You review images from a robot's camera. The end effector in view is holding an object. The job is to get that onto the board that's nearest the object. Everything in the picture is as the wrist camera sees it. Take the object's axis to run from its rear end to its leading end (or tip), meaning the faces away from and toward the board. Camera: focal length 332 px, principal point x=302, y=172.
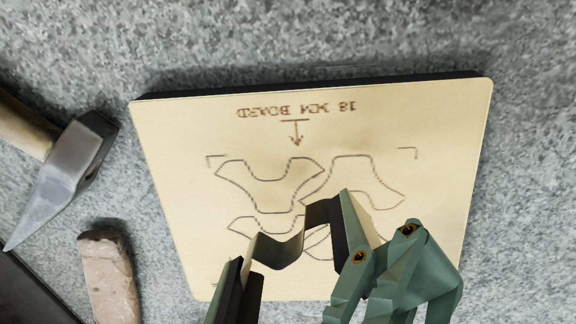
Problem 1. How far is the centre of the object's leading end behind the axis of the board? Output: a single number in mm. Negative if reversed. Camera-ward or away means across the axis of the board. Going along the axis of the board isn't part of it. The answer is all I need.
-9.8
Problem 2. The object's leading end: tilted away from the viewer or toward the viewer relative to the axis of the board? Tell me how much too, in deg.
3.3° away
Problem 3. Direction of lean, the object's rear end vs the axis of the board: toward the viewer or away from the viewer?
toward
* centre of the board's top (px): x=312, y=214
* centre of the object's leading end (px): x=288, y=227
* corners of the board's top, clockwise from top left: x=124, y=100, x=496, y=75, x=452, y=298, x=194, y=302
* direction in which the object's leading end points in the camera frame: [0.05, -0.43, 0.90]
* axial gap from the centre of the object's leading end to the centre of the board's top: 28.2 mm
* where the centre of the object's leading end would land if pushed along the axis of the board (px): x=292, y=200
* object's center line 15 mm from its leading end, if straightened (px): x=286, y=244
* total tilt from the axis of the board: 3.3°
